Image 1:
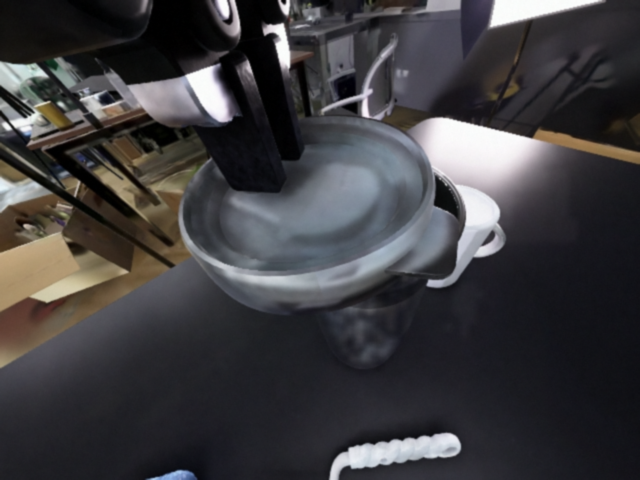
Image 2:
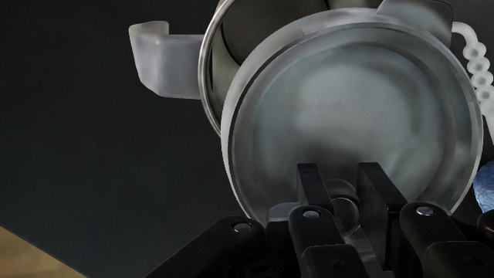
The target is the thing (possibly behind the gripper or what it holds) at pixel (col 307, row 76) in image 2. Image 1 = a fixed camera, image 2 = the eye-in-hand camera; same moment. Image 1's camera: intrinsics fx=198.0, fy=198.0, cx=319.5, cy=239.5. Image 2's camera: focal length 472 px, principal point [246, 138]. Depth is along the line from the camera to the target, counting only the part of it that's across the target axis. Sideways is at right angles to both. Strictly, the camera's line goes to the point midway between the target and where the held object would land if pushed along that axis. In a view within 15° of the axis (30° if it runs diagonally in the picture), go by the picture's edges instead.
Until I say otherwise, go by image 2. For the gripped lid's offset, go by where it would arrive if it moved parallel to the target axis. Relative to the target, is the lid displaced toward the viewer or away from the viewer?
Away from the viewer
